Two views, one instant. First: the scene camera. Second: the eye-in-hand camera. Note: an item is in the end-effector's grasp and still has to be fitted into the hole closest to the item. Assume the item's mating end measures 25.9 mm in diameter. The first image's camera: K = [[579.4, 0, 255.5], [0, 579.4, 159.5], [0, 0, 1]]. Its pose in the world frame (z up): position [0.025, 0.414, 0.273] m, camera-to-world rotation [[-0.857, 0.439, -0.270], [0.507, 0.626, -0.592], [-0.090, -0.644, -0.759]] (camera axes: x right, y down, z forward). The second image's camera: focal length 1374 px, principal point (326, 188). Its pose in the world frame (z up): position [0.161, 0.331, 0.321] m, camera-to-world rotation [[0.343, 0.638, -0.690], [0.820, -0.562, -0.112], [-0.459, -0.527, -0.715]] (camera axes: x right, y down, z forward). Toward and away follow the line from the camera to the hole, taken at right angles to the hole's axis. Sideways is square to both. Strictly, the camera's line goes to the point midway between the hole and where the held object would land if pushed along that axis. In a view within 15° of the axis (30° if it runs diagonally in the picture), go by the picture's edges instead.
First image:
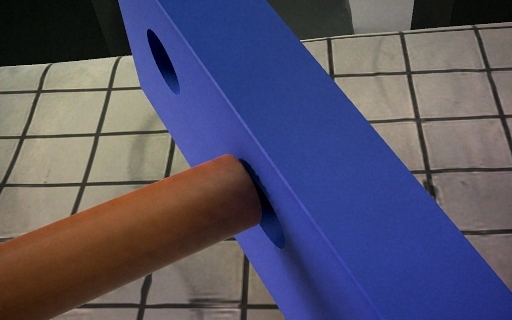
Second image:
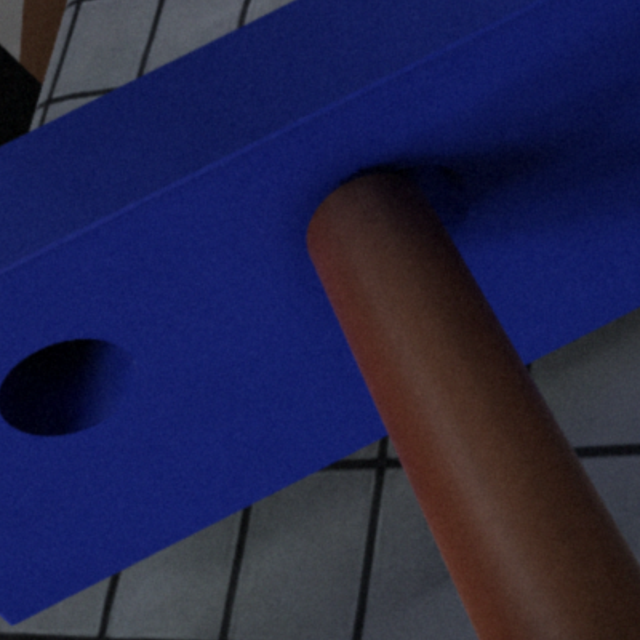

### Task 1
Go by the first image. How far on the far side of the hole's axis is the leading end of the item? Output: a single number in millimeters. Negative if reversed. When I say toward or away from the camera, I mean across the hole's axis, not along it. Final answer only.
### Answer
-3.5
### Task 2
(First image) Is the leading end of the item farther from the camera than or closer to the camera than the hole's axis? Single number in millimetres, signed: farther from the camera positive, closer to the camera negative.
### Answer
-3.5
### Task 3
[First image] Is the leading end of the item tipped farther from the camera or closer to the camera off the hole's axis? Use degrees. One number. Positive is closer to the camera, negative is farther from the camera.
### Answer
-5
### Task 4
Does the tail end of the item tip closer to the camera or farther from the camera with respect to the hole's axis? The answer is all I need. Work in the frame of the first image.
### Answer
closer
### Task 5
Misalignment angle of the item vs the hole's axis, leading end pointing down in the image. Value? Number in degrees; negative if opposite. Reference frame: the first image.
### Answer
4
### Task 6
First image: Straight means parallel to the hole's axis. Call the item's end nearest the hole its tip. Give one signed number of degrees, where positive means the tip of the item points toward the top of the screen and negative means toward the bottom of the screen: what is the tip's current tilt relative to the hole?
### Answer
-4
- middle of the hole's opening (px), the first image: (263, 212)
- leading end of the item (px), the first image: (243, 188)
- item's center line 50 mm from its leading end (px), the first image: (100, 250)
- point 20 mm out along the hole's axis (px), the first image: (211, 239)
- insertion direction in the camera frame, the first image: [0.86, -0.44, 0.27]
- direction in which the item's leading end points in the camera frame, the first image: [0.87, -0.36, 0.35]
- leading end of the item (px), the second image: (367, 224)
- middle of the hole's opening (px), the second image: (406, 218)
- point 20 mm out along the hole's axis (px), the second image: (445, 286)
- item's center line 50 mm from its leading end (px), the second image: (457, 400)
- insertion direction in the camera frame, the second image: [-0.34, -0.64, 0.69]
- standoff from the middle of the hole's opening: 3.0 mm
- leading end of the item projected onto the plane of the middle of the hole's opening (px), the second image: (361, 214)
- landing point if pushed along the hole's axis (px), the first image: (251, 184)
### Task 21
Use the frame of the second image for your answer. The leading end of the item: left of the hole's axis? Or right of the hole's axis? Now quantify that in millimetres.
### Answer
left, 7.3 mm
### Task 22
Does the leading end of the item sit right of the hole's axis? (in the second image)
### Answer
no
